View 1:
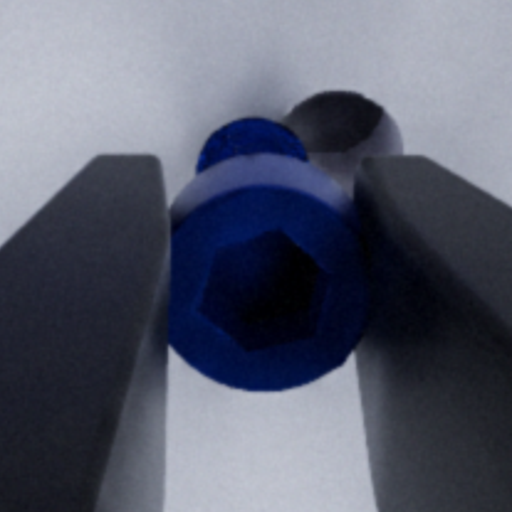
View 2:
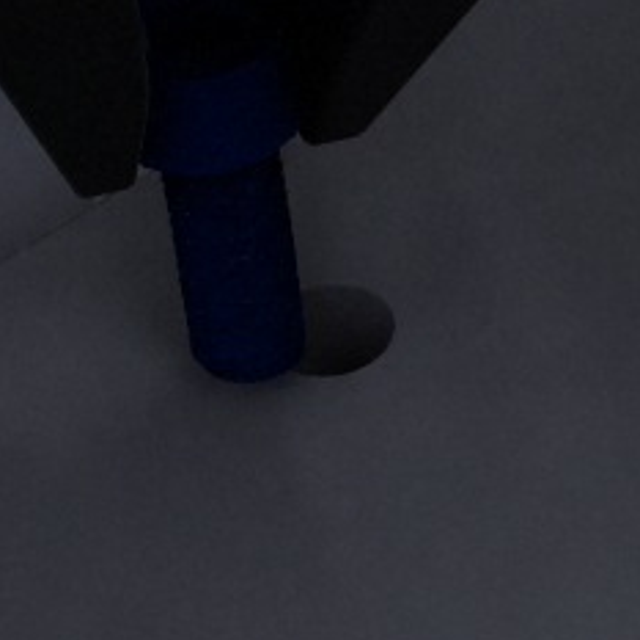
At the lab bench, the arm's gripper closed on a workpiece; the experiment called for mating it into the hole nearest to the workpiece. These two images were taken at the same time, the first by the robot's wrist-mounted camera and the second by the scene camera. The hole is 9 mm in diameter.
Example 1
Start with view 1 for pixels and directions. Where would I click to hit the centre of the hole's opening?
(337, 152)

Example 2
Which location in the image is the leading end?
(253, 169)

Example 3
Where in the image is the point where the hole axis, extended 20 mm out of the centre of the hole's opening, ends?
(356, 251)

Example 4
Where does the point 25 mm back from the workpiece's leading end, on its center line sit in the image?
(265, 277)

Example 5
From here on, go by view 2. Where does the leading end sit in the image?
(249, 347)

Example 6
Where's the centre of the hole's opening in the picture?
(329, 327)

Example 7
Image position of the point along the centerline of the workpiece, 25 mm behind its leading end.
(202, 61)

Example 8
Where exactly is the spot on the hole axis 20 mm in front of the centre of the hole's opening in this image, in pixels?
(299, 116)

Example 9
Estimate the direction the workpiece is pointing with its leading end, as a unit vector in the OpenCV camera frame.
[0.08, 0.75, 0.66]

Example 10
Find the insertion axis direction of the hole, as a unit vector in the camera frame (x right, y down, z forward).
[0.07, 0.70, 0.71]

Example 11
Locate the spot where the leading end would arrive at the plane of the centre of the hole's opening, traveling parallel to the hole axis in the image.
(251, 361)

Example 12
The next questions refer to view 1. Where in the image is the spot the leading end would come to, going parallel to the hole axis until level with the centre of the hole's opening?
(252, 163)

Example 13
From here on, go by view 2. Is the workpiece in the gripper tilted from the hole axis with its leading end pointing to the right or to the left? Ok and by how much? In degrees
0°

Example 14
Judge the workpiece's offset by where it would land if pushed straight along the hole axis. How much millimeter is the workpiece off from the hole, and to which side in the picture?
6 mm to the left

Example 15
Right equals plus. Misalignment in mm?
-6 mm

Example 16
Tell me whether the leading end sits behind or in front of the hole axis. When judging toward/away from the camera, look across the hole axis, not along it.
in front

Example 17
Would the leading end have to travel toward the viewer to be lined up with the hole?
no

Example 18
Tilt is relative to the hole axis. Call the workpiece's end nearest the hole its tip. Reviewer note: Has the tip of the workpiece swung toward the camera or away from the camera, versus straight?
The tip has swung 4° toward the camera.
